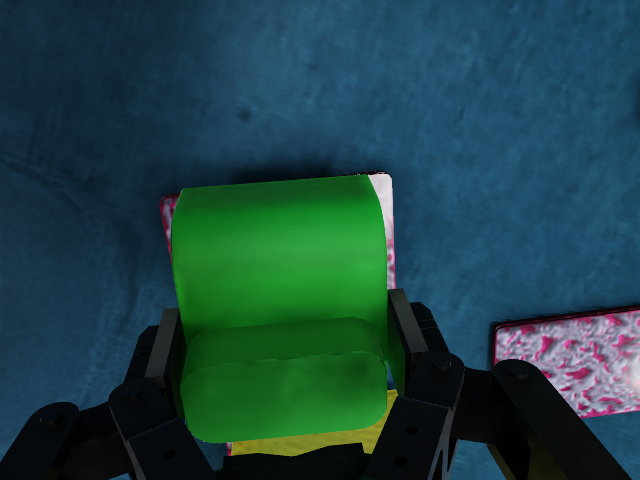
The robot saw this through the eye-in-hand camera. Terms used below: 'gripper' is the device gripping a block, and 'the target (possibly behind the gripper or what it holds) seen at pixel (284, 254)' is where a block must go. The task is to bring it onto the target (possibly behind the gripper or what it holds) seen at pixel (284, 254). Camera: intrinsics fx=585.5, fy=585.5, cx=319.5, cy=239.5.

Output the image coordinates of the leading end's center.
[282, 261]
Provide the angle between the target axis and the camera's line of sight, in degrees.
26.0
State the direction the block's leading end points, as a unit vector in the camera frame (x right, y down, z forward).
[-0.08, -0.43, 0.90]
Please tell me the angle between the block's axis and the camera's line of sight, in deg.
27.6
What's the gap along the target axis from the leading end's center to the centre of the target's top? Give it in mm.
19.3 mm
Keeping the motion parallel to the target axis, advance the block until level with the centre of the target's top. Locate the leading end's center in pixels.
[281, 239]
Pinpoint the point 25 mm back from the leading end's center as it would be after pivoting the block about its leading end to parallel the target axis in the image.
[285, 296]
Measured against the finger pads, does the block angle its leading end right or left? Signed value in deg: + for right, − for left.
+0.1
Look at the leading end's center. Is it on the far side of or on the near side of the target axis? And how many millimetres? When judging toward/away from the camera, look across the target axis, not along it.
6.7 mm to the near side
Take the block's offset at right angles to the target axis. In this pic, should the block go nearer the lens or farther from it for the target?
Farther
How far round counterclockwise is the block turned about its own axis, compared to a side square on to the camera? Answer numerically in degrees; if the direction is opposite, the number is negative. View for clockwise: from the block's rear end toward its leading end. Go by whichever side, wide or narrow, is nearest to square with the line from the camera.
+2.0
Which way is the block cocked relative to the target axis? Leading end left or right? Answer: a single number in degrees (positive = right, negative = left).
+0.4
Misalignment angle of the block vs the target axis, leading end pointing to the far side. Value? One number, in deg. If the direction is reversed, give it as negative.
-0.9
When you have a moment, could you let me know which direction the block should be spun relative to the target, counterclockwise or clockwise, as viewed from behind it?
Counterclockwise
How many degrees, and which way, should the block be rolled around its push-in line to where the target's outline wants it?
1.6° counterclockwise.
